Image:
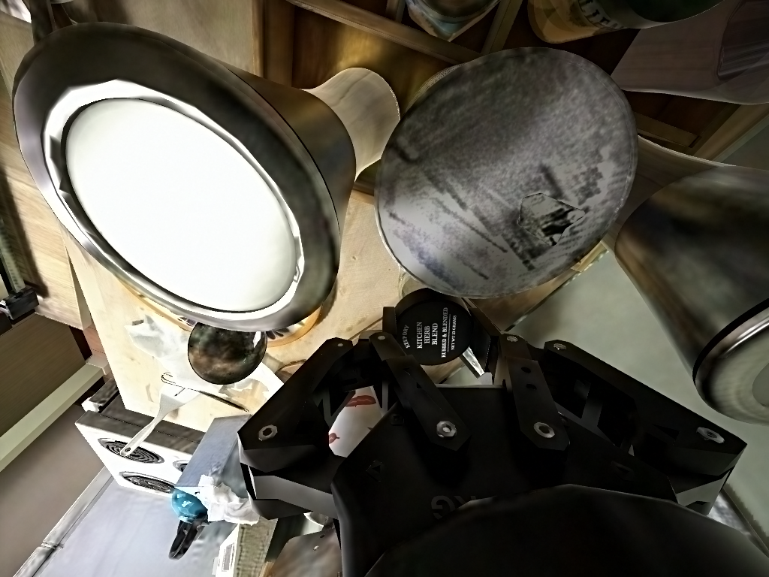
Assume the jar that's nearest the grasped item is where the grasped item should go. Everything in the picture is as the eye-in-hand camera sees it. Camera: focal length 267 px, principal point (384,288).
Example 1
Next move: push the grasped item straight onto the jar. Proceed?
No. Tilt the grasped item's back end 7.9 degrees left and 10.7 degrees away from the camera, pivoting on its leading end. Then push it straight on.
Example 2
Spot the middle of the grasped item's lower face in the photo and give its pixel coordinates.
(429,321)
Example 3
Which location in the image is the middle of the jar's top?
(429,295)
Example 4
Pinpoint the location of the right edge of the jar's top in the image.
(461,294)
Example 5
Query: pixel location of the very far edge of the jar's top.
(429,317)
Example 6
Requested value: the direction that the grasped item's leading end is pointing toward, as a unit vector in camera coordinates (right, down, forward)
[0.00, -0.46, 0.89]
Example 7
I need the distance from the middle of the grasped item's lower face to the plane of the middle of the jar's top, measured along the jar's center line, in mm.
25.8 mm
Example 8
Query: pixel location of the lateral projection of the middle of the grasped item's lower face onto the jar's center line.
(429,321)
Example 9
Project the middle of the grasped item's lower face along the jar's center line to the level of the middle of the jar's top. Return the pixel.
(429,295)
